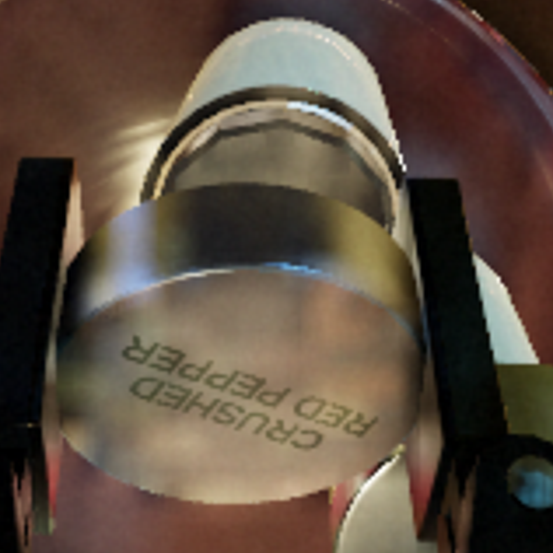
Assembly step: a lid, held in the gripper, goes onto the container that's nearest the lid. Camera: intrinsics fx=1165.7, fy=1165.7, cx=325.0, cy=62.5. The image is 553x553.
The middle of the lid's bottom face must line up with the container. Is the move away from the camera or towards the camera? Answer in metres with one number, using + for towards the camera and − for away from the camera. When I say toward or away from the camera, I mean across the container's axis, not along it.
-0.0014
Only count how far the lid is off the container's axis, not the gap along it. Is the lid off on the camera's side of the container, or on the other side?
the camera's side
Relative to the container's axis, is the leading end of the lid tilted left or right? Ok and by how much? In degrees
6° left
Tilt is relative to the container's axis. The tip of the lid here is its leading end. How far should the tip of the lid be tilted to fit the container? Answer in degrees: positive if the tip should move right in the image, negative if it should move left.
+6°
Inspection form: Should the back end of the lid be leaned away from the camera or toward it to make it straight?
The back end should be leaned 27° toward the camera.
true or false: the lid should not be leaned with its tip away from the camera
false
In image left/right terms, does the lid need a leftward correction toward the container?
No
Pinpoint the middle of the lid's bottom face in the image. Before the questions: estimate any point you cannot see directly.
(241, 312)
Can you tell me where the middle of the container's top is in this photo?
(274, 242)
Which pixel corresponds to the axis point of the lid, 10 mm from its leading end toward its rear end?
(241, 380)
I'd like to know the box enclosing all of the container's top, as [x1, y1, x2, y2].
[147, 118, 400, 361]
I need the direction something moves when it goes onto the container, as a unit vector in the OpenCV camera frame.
[-0.01, -0.17, 0.99]
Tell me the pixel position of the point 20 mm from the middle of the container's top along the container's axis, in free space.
(269, 291)
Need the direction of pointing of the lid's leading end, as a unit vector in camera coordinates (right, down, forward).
[-0.06, -0.61, 0.79]
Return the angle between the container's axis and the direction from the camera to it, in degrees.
19
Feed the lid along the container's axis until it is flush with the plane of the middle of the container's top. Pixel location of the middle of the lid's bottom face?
(254, 230)
